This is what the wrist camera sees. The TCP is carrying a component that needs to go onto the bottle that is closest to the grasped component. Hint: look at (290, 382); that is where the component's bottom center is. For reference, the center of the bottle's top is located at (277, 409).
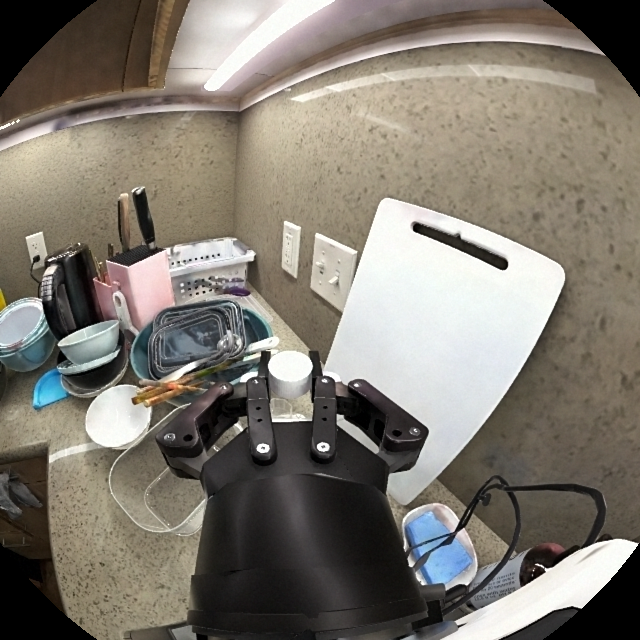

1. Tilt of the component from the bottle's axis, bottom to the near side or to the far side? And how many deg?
Far side, 1 deg

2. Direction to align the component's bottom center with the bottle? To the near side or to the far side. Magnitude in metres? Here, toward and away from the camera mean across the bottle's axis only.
Far side, 0.0023 m

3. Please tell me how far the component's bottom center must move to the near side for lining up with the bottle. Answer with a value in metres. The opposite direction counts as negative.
-0.0023
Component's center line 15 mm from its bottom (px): (290, 367)
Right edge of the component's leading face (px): (311, 382)
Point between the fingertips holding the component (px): (290, 362)
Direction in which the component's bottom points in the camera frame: [-0.07, 0.83, 0.56]
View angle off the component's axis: 43 deg
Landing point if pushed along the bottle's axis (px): (289, 411)
